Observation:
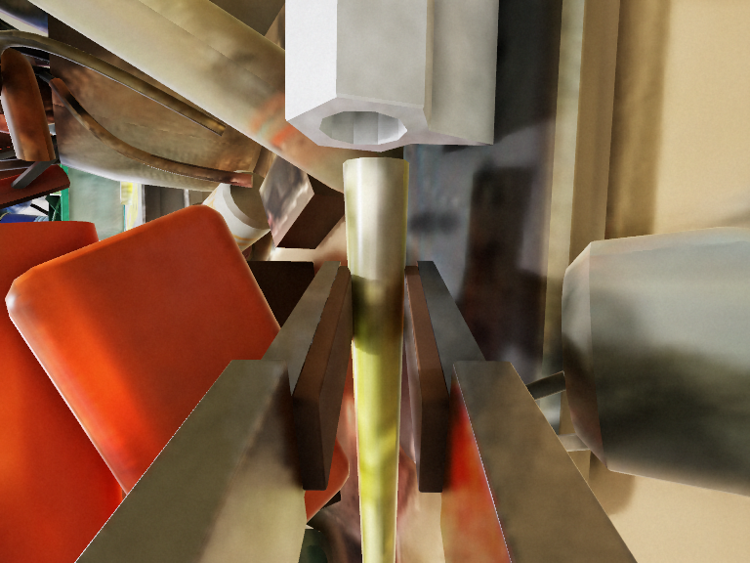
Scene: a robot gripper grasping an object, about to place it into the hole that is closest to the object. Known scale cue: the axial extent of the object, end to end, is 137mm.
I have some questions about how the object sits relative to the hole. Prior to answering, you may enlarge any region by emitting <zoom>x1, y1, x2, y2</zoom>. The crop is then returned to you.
<zoom>160, 60, 590, 490</zoom>
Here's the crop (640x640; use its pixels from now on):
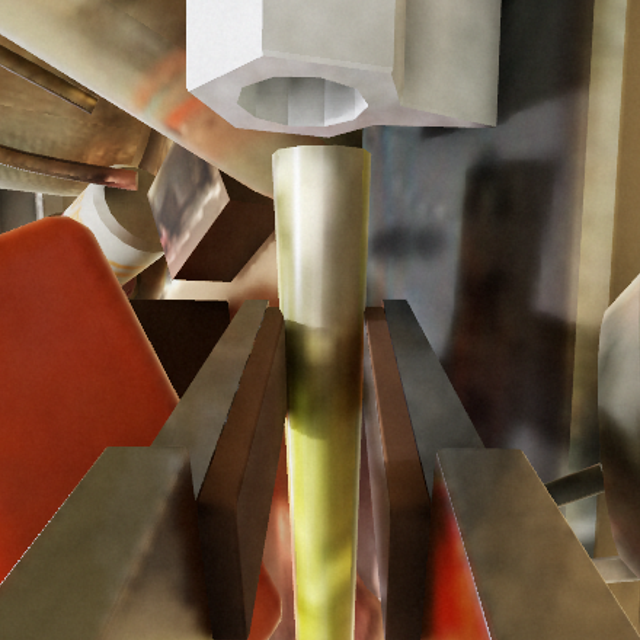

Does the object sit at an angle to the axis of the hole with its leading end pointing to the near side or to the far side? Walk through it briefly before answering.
Leading end at (321, 154)
50 mm back along its center line: (323, 477)
If it were straight, that would be at (314, 491)
The difference has a component of 12.4 px to the far side
At about 2.22 px/mm, that's 12.4 / 2.22 = 5.6 mm
Its tail end leans asin(5.6 / 50) = 6° that way, so its leading end points to the near side
=> Near side

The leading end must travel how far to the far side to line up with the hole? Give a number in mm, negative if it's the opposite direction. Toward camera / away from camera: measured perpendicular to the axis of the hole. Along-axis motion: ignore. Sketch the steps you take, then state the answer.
Leading end at (321, 154), hole at (302, 104)
Gap along the axis ≈ 7.8 mm
Pushed straight in, it lands at (322, 99)
Its miss has a component of 5.9 px to the near side
Scale that way ≈ 2.5 px/mm
Offset = 5.9 / 2.5 = 2.4 mm
=> 2.4

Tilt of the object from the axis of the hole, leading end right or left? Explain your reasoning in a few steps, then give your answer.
Leading end at (321, 154)
50 mm back along its center line: (323, 477)
If it were straight, that would be at (314, 491)
The difference has a component of 9.4 px right
At about 6.41 px/mm, that's 9.4 / 6.41 = 1.5 mm
Its tail end leans asin(1.5 / 50) = 2° that way, so its leading end points left
=> Left

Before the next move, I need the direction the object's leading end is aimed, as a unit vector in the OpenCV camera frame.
[-0.01, -0.99, -0.17]

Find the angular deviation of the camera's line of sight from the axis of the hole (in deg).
71

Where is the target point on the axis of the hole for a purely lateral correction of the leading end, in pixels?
(301, 157)
